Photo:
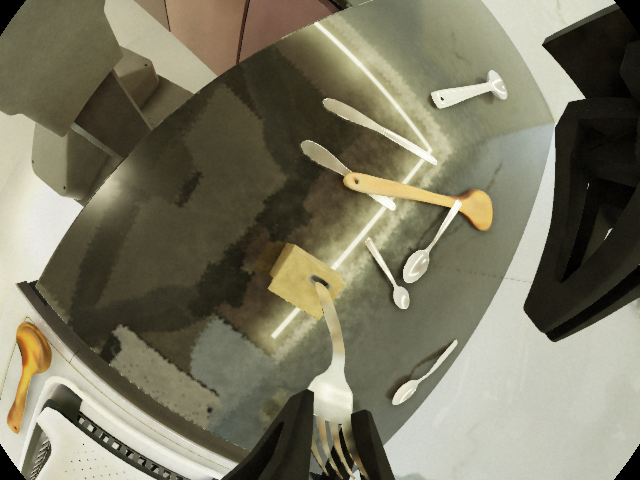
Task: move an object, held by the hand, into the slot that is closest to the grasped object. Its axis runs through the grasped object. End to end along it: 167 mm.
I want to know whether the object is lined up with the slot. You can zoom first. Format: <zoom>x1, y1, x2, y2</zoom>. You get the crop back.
<zoom>260, 240, 360, 340</zoom>
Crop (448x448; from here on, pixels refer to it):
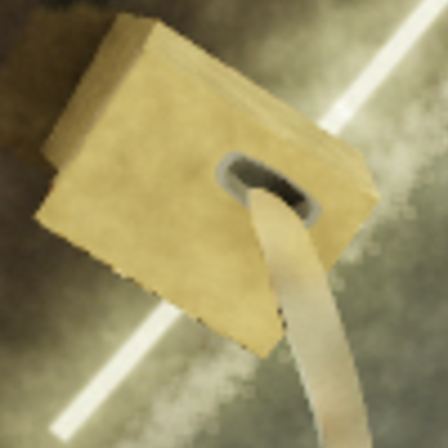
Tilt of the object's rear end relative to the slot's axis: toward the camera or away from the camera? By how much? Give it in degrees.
4 degrees away
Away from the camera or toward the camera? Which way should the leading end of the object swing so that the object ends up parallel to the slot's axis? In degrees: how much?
4 degrees away
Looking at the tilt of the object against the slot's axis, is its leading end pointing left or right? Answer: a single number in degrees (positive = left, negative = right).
2
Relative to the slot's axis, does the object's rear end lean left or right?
right
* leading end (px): (271, 196)
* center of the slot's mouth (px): (268, 192)
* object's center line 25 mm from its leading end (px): (280, 248)
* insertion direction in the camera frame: [-0.03, -0.13, 0.99]
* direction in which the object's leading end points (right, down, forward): [-0.06, -0.19, 0.98]
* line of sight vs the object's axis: 21 degrees
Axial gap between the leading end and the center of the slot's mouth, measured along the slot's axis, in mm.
Can't tell exactly at this size: about 0 to 16 mm. A closer look would settle it.
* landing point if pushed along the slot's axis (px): (271, 192)
